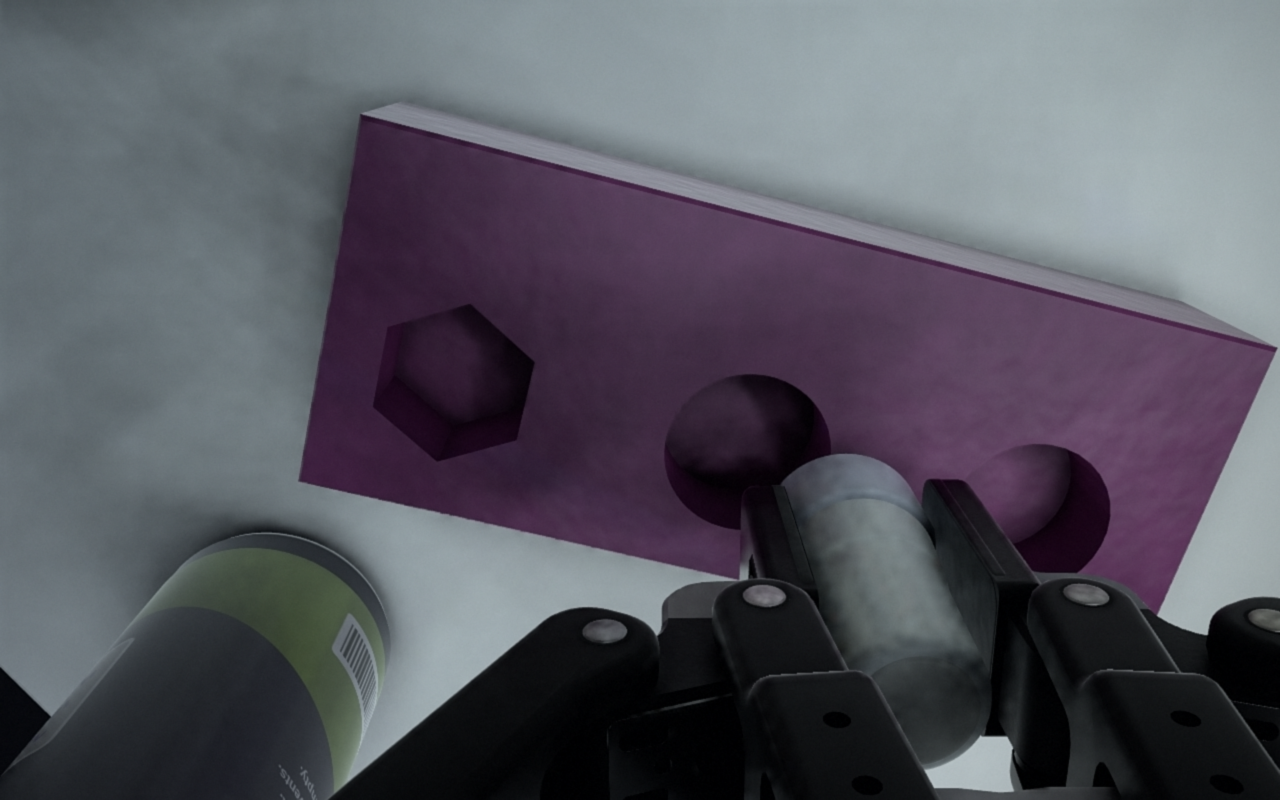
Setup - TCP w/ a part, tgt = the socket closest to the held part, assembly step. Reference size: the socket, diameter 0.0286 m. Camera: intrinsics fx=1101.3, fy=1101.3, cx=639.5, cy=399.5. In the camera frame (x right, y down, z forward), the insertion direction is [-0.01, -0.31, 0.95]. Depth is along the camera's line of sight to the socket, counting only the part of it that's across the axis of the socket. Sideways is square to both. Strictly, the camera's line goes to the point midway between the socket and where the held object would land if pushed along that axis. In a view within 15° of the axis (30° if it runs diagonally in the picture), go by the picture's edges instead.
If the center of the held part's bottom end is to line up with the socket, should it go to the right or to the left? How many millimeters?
10.6 mm left

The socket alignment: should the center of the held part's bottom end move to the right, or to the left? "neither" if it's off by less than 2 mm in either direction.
Left

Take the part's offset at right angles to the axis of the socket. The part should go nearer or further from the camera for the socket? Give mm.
Nearer, 11.3 mm.

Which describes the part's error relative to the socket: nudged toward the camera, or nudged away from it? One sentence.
It's nudged away from the camera.

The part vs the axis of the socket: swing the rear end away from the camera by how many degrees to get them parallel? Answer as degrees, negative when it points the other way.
-0.2

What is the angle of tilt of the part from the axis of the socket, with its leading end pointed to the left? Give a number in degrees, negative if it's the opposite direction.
-0.6
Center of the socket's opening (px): (747, 453)
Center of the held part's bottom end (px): (840, 524)
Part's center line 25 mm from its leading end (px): (871, 600)
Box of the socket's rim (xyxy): [664, 374, 831, 530]
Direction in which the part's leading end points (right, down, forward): [0.00, -0.32, 0.95]
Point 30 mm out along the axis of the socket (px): (768, 528)
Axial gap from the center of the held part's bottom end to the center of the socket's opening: 13.9 mm
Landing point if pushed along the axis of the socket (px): (826, 490)
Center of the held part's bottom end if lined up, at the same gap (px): (756, 485)
